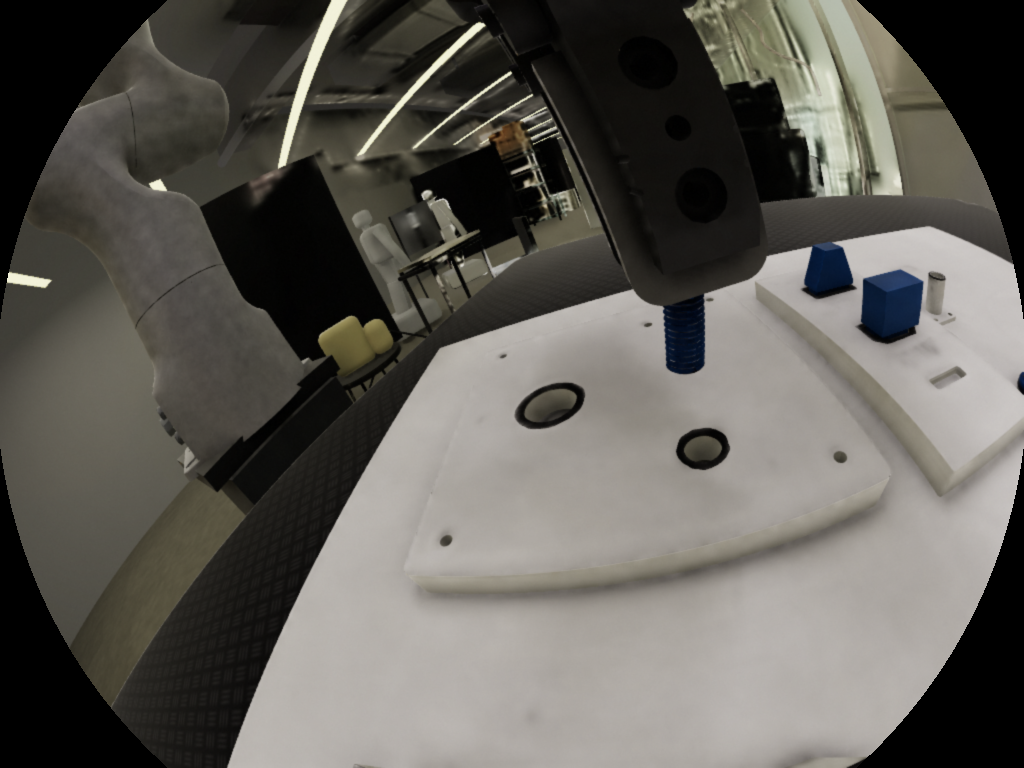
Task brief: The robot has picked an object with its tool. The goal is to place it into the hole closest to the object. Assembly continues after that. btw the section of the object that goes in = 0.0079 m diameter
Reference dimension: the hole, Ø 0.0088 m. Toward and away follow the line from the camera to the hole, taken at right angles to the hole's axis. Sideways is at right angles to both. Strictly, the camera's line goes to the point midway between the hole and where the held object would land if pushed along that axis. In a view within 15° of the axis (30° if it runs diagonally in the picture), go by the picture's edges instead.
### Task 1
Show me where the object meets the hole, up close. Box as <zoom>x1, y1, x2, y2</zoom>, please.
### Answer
<zoom>610, 310, 890, 590</zoom>
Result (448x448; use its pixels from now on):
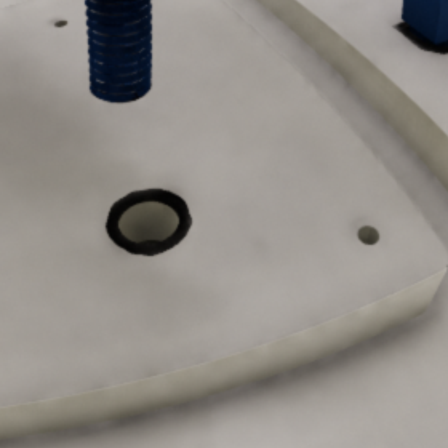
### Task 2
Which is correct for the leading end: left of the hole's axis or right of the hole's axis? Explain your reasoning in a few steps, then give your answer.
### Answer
Leading end at (120, 86), hole at (148, 220)
Gap along the axis ≈ 20.7 mm
Pushed straight in, it lands at (133, 207)
Its miss has a component of 14.7 px left
Scale that way ≈ 6.78 px/mm
Offset = 14.7 / 6.78 = 2.2 mm
Final answer: left
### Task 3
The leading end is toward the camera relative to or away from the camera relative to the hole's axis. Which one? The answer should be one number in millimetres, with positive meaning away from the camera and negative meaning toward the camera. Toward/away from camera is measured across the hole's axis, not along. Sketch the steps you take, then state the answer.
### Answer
Leading end at (120, 86), hole at (148, 220)
Gap along the axis ≈ 20.7 mm
Pushed straight in, it lands at (133, 207)
Its miss has a component of 14.4 px away from the camera
Scale that way ≈ 4.98 px/mm
Offset = 14.4 / 4.98 = 2.9 mm
Final answer: 2.9
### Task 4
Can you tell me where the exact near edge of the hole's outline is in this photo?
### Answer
(149, 243)
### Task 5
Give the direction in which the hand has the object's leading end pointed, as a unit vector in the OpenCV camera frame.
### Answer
[0.26, 0.82, 0.51]
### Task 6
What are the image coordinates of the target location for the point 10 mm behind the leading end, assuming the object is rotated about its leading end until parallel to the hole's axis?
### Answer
(108, 13)
